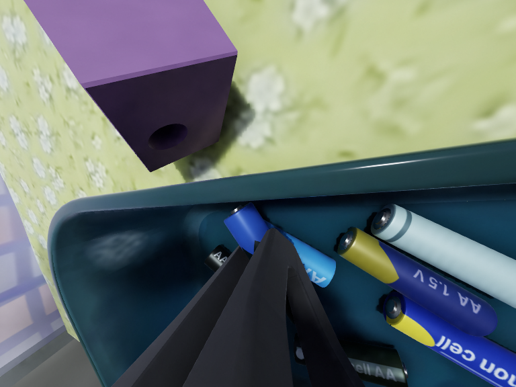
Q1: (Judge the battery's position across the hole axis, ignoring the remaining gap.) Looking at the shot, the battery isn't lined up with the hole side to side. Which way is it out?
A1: Right
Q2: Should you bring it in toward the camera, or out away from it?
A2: In toward the camera
